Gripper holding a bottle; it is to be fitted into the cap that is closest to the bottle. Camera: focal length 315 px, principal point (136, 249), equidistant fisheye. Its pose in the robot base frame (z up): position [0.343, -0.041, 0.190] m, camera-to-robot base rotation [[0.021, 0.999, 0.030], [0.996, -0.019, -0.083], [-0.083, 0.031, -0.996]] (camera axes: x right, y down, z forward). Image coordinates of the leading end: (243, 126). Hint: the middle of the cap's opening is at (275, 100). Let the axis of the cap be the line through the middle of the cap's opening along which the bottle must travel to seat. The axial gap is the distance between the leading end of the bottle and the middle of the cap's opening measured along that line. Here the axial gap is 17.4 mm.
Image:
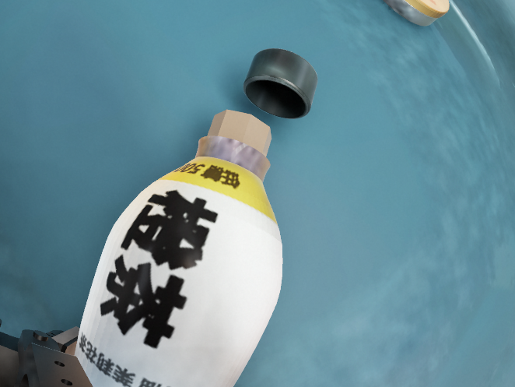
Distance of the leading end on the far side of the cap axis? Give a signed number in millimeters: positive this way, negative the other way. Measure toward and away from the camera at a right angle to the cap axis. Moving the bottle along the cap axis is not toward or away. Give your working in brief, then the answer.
Leading end at (243, 126), cap at (275, 100)
Gap along the axis ≈ 17.4 mm
Pushed straight in, it lands at (256, 92)
Its miss has a component of 0.2 px away from the camera
Scale that way ≈ 1.2 px/mm
Offset = 0.2 / 1.2 = 0.2 mm
=> +0.2
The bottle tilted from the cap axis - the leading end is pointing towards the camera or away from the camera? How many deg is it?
0°
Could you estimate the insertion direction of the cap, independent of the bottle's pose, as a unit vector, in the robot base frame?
[-0.91, 0.42, 0.00]
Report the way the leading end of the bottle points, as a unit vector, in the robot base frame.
[-0.93, 0.38, -0.01]
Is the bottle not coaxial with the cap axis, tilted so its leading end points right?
No
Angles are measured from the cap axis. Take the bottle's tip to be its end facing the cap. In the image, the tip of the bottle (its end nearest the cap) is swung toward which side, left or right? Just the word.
left
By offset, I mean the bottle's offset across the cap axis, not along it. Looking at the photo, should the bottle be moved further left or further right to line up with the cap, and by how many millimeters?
Further right, 8.7 mm
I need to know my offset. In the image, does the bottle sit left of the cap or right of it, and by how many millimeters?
Left of it, 8.7 mm
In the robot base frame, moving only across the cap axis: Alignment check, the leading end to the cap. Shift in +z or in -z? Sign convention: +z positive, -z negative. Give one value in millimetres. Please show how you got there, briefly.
Move right ≈ 8.7 mm, along [0.42, 0.90, 0.14]
Move away from the camera ≈ -0.2 mm, along [0.06, 0.12, -0.99]
z: 8.7 × 0.14 + -0.2 × -0.99 = 1.4 mm
=> +1.4
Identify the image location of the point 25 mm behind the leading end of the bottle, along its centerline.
(224, 182)
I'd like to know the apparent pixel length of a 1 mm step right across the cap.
2.4
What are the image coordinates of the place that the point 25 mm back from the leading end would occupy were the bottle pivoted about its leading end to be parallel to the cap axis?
(221, 181)
